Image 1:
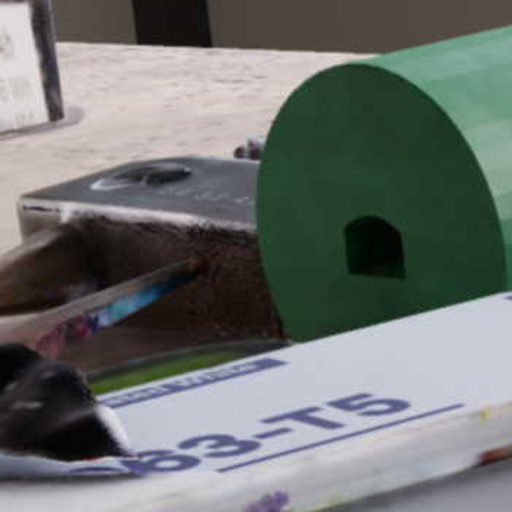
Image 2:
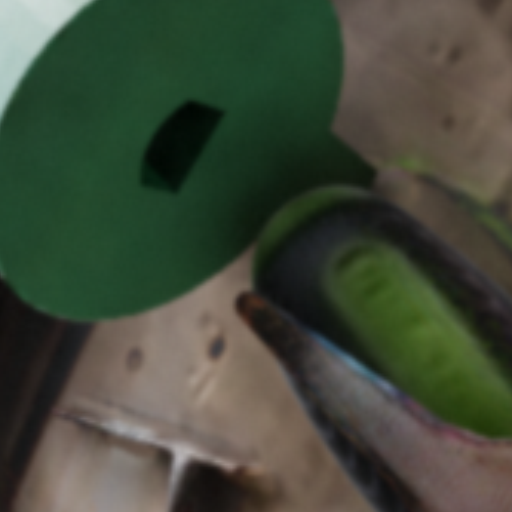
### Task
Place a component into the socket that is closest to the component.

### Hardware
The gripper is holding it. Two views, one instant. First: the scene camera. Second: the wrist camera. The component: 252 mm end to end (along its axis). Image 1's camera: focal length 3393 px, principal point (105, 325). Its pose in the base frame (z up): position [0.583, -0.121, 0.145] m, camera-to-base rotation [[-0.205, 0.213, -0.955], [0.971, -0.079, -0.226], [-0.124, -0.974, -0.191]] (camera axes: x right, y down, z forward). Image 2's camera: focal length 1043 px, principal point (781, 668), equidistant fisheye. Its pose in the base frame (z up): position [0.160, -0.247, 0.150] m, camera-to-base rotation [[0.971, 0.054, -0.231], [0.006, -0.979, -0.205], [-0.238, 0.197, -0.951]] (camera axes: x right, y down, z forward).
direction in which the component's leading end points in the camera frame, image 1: [0.76, -0.34, 0.55]
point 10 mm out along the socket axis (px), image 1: (327, 258)
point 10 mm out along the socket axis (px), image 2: (211, 178)
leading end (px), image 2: (241, 299)
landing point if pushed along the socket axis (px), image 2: (135, 190)
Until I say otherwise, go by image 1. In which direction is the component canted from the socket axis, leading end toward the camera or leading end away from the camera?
toward
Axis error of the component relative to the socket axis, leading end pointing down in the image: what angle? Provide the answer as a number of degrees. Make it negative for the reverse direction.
-7
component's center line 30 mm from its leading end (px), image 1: (57, 326)
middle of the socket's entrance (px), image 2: (176, 146)
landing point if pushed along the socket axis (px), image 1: (339, 226)
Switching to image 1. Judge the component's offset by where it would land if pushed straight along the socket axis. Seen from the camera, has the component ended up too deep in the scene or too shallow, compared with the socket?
Too deep
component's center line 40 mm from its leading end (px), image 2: (465, 493)
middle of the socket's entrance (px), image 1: (373, 246)
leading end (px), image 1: (203, 262)
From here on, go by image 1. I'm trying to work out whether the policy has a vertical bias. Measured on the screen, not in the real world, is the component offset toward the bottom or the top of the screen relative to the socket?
Top
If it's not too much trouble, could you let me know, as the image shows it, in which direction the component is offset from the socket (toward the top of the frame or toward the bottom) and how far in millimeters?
Toward the top of the frame, 4.6 mm
